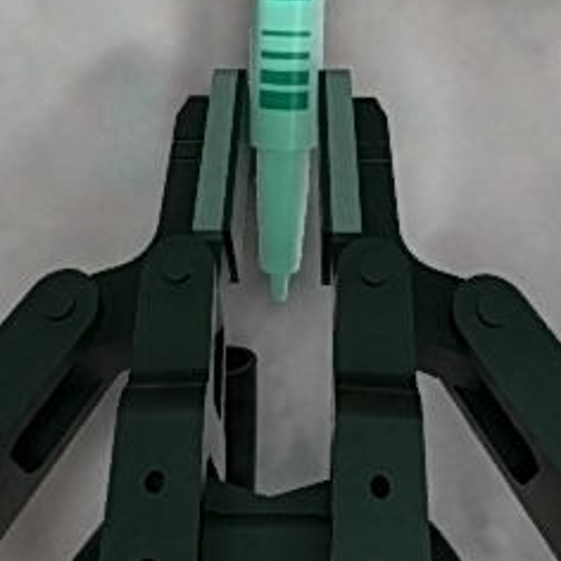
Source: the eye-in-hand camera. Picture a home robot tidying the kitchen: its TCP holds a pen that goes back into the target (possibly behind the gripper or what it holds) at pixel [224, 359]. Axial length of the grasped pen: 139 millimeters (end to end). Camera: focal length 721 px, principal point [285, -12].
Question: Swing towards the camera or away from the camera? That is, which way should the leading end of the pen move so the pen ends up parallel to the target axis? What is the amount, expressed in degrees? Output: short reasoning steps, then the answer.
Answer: If it were straight, the pen would be seen about 70° from end-on
It's seen about 64° from end-on
Its tail end leans 70 - 64 = 6° towards the camera, so its leading end points away from the camera
Answer: towards, 6°

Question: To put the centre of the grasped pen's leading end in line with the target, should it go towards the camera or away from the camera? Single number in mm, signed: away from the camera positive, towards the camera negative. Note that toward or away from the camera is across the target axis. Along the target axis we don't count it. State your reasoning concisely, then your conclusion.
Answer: Leading end at [279, 300], target at [224, 359]
Gap along the axis ≈ 16.7 mm
Pushed straight in, it lands at [280, 375]
Its miss has a component of 18.2 px towards the camera
Scale that way ≈ 2.0 px/mm
Offset = 18.2 / 2.0 = 9.1 mm
Answer: 9.1

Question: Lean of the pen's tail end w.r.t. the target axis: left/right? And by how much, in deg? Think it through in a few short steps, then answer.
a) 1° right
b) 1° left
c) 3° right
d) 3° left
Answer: Leading end at [279, 300]
50 mm back along its center line: [285, 85]
If it were straight, that would be at [274, 82]
The difference has a component of 10.2 px right
At about 4.34 px/mm, that's 10.2 / 4.34 = 2.4 mm
Its tail end leans asin(2.4 / 50) = 3° that way, so its leading end points left
Answer: c

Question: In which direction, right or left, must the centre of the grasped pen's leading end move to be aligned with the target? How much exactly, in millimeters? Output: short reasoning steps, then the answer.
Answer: Leading end at [279, 300], target at [224, 359]
Gap along the axis ≈ 16.7 mm
Pushed straight in, it lands at [280, 375]
Its miss has a component of 56.4 px right
Scale that way ≈ 4.27 px/mm
Offset = 56.4 / 4.27 = 13.2 mm
Answer: left, 13.2 mm
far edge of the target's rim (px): [224, 348]
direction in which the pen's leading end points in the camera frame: [-0.03, 1.00, 0.05]
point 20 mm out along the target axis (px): [222, 275]
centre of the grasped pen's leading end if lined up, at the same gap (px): [222, 288]
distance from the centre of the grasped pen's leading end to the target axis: 16.1 mm
